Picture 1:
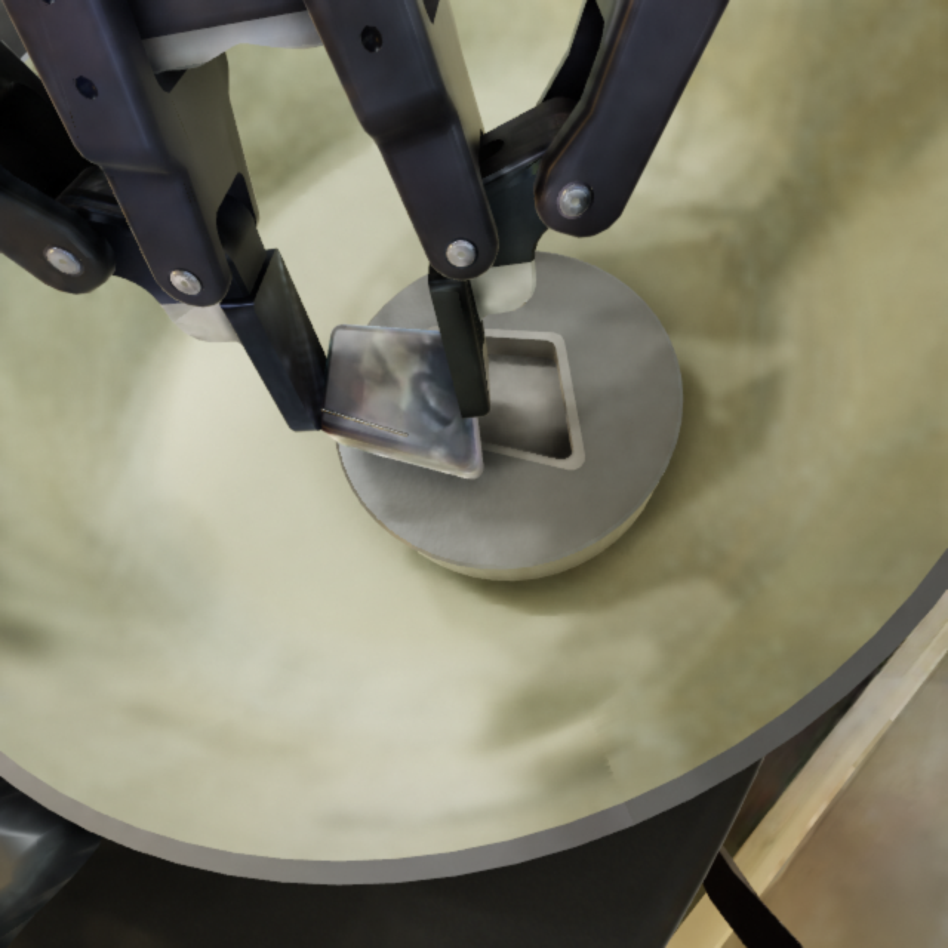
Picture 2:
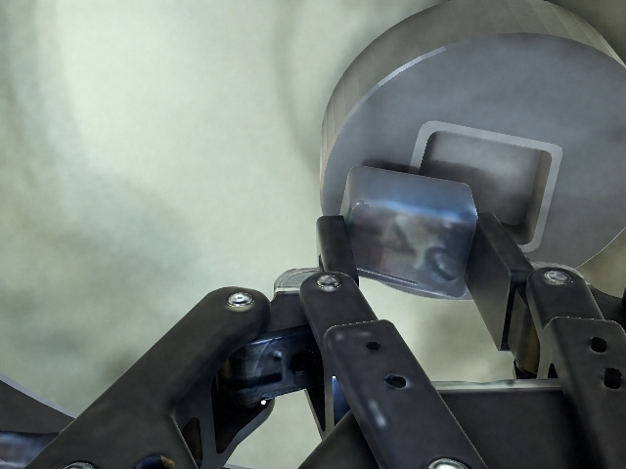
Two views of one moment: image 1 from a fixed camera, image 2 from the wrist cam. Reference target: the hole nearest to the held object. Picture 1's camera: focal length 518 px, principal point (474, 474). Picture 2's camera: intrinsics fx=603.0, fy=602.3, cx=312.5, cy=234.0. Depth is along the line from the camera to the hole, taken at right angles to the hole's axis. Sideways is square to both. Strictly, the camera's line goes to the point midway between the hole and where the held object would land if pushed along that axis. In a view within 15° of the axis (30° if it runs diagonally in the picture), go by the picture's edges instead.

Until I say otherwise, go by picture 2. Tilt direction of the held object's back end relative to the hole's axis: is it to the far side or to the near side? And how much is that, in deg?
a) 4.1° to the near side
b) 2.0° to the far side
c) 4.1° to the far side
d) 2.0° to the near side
c
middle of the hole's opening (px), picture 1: (498, 392)
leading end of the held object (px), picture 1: (414, 411)
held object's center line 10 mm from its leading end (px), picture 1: (404, 398)
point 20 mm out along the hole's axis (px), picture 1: (487, 355)
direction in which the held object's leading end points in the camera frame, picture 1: [0.16, 0.24, 0.96]
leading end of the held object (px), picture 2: (407, 216)
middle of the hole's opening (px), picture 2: (484, 192)
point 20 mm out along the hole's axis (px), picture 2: (498, 237)
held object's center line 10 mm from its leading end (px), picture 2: (410, 241)
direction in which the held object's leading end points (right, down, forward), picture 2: [0.01, -0.72, 0.69]
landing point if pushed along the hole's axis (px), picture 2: (405, 206)
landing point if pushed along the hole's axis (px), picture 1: (419, 419)
